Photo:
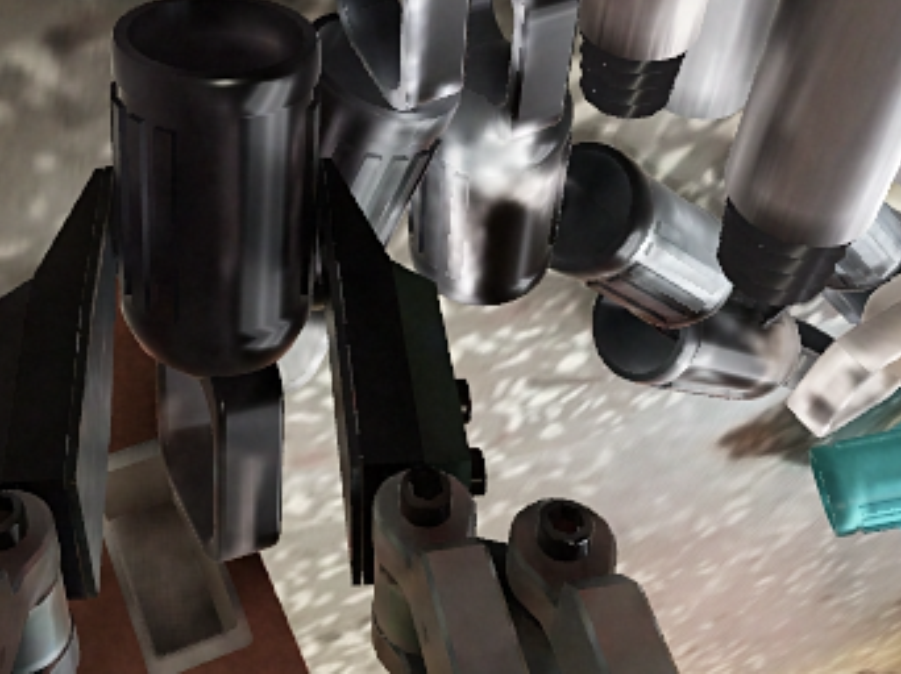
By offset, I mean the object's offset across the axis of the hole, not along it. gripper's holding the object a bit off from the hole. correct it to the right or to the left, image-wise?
to the left
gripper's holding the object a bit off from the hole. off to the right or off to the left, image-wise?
to the right
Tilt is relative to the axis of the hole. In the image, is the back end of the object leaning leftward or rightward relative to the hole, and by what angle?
Rightward, 1.9°
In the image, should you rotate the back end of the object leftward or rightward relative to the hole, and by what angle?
Leftward, 1.9°
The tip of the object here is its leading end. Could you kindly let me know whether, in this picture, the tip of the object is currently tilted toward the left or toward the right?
The tip is tilted toward the left.
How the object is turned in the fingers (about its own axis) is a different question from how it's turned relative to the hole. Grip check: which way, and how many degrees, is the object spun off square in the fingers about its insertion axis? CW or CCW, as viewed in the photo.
CCW 21.4°
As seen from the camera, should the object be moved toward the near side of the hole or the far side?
near
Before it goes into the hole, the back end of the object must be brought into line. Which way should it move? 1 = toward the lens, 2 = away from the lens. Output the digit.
1
